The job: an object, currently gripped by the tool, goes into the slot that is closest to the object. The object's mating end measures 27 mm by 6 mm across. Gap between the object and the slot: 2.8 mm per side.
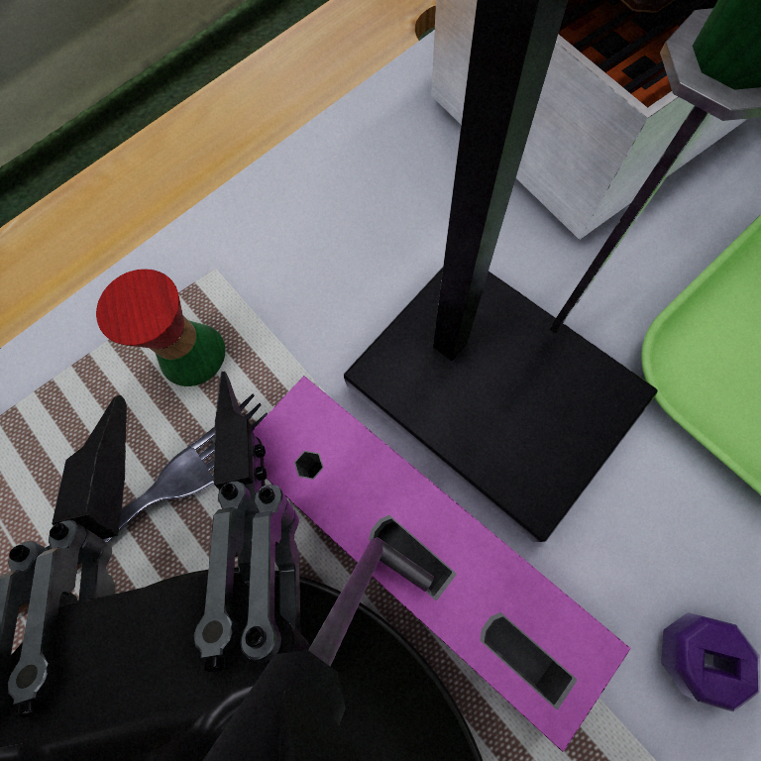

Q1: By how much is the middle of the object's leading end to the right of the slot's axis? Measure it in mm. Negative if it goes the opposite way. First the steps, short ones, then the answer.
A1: Leading end at (400, 560), slot at (410, 555)
Gap along the axis ≈ 5.2 mm
Pushed straight in, it lands at (400, 559)
Its miss has a component of 9.8 px left
Scale that way ≈ 2.56 px/mm
Offset = 9.8 / 2.56 = 3.8 mm
Answer: -3.8
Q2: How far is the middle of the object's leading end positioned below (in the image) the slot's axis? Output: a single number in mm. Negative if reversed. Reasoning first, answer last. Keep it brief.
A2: Leading end at (400, 560), slot at (410, 555)
Gap along the axis ≈ 5.2 mm
Pushed straight in, it lands at (400, 559)
Its miss has a component of 4.8 px toward the bottom of the picture
Scale that way ≈ 2.71 px/mm
Offset = 4.8 / 2.71 = 1.8 mm
Answer: 1.8
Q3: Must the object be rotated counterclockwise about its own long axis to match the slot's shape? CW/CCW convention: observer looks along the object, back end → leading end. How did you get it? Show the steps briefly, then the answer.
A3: Across its leading end, its midline runs from (370, 539) to (430, 581)
Matched to the slot, that would run from (373, 536) to (428, 584)
So it's rolled about 6° counterclockwise
Answer: no
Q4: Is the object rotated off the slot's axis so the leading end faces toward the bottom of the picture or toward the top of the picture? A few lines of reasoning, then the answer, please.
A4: Leading end at (400, 560)
50 mm back along its center line: (377, 626)
If it were straight, that would be at (398, 565)
The difference has a component of 62.0 px toward the bottom of the picture
At about 3.79 px/mm, that's 62.0 / 3.79 = 16.4 mm
Its back end leans asin(16.4 / 50) = 19° that way, so its leading end points toward the top of the picture
Answer: up
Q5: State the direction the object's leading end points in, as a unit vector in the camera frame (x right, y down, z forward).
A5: [0.17, -0.03, 0.99]
